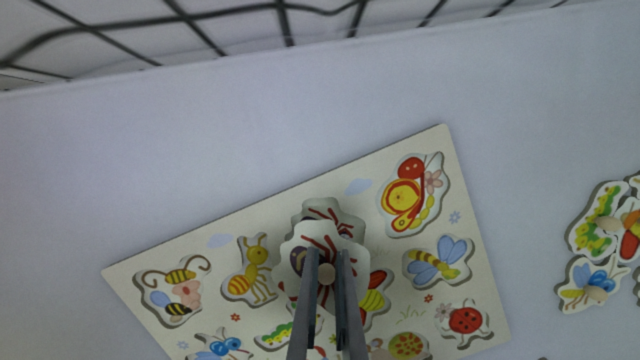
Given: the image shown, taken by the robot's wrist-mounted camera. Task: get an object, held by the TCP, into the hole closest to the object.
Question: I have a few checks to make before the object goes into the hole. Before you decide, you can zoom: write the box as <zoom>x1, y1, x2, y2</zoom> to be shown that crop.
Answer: <zoom>240, 120, 450, 330</zoom>
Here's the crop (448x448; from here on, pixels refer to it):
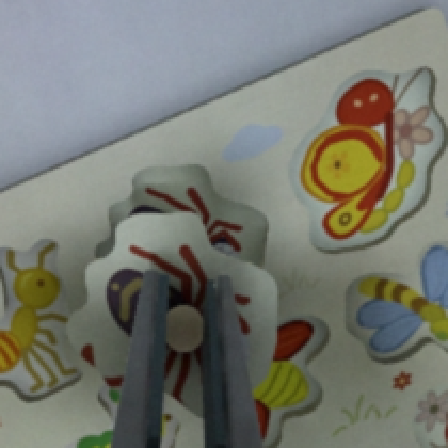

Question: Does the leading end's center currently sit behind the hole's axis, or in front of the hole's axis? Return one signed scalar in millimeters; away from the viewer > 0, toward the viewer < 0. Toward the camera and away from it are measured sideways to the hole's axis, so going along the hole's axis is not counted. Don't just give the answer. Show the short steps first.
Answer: Leading end at [174, 313], hole at [183, 243]
Gap along the axis ≈ 31.4 mm
Pushed straight in, it lands at [171, 261]
Its miss has a component of 16.5 px away from the viewer
Scale that way ≈ 2.37 px/mm
Offset = 16.5 / 2.37 = 7.0 mm
=> 7.0

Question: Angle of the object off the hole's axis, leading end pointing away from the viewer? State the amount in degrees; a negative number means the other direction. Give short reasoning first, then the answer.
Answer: If it were straight, the object would be seen about 36° from end-on
It's seen about 17° from end-on
Its tail end leans 36 - 17 = 19° toward the viewer, so its leading end points away from the viewer
=> 19

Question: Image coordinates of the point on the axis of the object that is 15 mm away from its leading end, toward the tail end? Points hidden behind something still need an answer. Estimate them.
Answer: [175, 330]

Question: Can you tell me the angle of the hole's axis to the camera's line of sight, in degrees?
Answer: 28 degrees

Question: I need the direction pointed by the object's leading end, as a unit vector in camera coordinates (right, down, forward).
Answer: [-0.01, 0.09, 1.00]

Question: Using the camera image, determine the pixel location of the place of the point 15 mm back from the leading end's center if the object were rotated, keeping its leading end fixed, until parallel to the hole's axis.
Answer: [176, 346]
